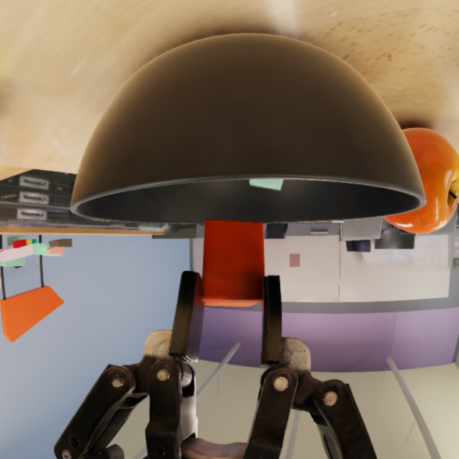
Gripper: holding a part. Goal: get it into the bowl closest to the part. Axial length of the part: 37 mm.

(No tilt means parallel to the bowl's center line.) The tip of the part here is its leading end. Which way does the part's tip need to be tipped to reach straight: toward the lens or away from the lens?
Toward the lens, by 20°.

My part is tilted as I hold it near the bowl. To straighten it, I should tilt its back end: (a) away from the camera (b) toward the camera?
a

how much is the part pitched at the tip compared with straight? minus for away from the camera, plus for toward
-20°

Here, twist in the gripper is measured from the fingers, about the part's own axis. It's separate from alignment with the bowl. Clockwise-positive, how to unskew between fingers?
-12°

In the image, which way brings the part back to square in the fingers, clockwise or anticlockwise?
anticlockwise

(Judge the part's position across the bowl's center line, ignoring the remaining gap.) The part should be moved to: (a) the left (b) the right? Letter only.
b

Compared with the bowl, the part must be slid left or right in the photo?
Right
